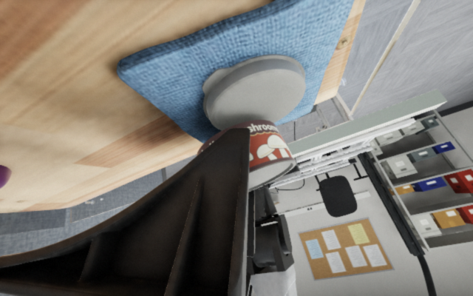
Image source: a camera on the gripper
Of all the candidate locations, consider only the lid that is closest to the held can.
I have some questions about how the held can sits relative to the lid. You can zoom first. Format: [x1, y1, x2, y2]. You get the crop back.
[160, 0, 390, 230]
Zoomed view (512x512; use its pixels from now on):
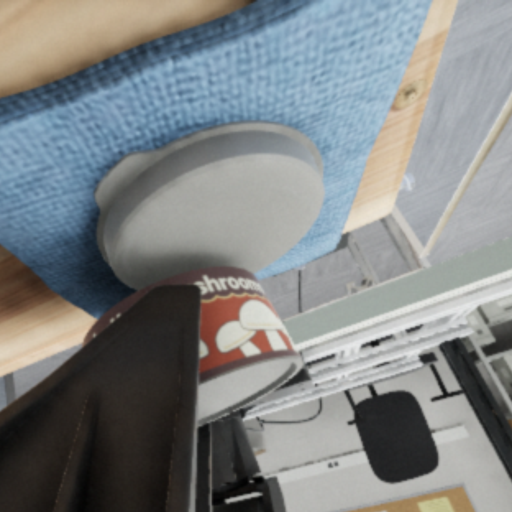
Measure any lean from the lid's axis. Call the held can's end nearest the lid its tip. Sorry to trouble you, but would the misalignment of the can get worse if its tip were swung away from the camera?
Yes
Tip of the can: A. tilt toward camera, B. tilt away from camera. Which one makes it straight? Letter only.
A
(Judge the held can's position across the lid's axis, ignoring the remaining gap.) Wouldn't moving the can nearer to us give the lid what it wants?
Yes
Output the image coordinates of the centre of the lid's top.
[217, 244]
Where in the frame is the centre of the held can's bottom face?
[173, 326]
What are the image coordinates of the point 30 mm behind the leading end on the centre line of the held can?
[207, 405]
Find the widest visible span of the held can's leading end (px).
190 px
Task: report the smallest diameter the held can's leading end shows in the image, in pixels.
77 px
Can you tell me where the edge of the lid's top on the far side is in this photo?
[223, 288]
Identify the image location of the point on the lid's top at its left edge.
[115, 278]
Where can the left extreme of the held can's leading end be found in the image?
[90, 363]
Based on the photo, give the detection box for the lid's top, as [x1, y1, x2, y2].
[110, 156, 327, 297]
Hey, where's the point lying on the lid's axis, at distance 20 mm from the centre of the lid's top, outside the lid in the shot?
[239, 305]
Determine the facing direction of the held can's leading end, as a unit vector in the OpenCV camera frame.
[-0.36, -0.85, 0.39]
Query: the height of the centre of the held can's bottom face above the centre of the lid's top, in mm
10.2 mm
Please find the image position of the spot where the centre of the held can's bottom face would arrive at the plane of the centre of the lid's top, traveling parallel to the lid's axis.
[166, 300]
